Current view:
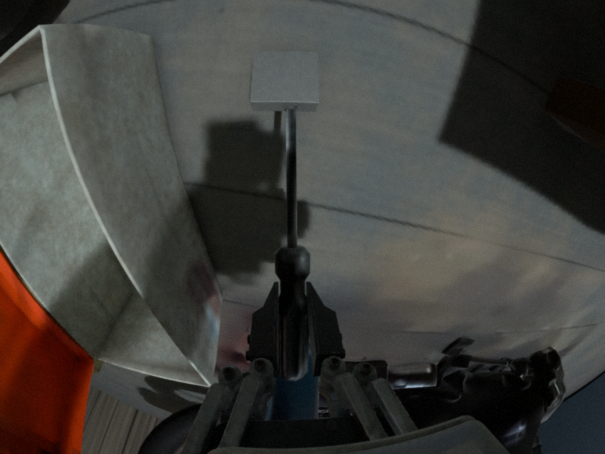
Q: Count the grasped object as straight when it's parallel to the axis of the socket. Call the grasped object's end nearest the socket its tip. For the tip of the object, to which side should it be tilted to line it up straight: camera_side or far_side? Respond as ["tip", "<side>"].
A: ["tip", "far_side"]
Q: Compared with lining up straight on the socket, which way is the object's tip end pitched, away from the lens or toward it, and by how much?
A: Toward the lens, 4°
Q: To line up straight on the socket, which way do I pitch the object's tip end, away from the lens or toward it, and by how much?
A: Away from the lens, 4°
